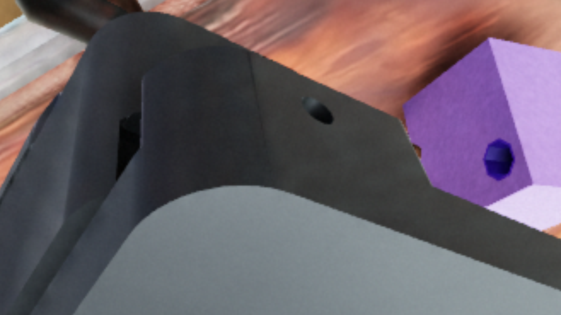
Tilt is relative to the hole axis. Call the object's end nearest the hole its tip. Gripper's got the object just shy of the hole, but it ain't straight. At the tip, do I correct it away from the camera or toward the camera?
Away
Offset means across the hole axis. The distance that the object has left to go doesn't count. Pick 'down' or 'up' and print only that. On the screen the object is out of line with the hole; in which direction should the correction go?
up
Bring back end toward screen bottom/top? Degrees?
Toward screen bottom, 16.6°
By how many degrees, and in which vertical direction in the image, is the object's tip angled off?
16.6° down
